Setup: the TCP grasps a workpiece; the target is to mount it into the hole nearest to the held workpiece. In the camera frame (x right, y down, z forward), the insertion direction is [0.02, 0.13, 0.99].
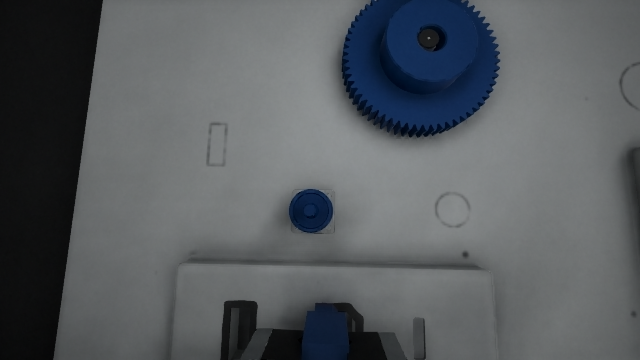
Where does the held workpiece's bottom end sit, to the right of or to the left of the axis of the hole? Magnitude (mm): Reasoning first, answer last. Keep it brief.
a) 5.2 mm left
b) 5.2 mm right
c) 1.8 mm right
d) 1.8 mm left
Leading end at [326, 326], hole at [341, 338]
Gap along the axis ≈ 1.1 mm
Pushed straight in, it lands at [326, 325]
Its miss has a component of 14.5 px to the left
Scale that way ≈ 2.79 px/mm
Offset = 14.5 / 2.79 = 5.2 mm
Answer: a
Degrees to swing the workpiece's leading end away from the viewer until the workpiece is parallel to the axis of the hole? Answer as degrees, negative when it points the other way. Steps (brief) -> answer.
If it were straight, the workpiece would be seen about 22° from end-on
It's seen about 29° from end-on
Its tail end leans 29 - 22 = 7° away from the viewer, so its leading end points toward the viewer
Answer: +7
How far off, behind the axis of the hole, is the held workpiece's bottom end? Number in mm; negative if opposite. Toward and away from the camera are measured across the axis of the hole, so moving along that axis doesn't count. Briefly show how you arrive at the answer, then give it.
Leading end at [326, 326], hole at [341, 338]
Gap along the axis ≈ 1.1 mm
Pushed straight in, it lands at [326, 325]
Its miss has a component of 13.8 px toward the viewer
Scale that way ≈ 2.98 px/mm
Offset = 13.8 / 2.98 = 4.6 mm
Answer: -4.6
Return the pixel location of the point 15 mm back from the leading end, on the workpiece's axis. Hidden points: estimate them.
[325, 355]
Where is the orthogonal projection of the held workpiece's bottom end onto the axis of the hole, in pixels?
[341, 340]
